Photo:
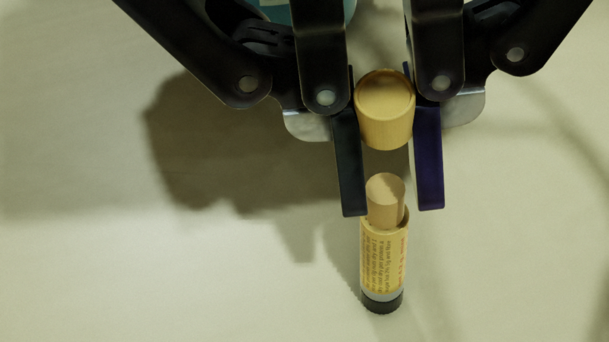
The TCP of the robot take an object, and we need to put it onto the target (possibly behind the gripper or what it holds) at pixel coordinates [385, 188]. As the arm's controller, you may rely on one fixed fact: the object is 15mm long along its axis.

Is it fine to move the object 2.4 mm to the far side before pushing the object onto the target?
Not yet. Tilt the object's top 2° right and 8° to the far side, pivoting on its bottom. Then make that move, and slide it straight on.
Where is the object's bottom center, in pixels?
(385, 125)
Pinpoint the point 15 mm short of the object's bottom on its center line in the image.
(384, 94)
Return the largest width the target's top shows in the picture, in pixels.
40 px
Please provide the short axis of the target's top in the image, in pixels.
32 px
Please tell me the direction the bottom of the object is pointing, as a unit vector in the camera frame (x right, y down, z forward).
[0.10, 0.47, 0.87]
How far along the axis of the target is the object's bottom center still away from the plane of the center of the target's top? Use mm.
32.0 mm
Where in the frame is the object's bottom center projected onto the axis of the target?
(387, 118)
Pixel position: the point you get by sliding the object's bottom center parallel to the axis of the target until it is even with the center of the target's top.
(383, 195)
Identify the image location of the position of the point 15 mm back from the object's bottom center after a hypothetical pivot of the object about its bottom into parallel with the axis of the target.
(387, 87)
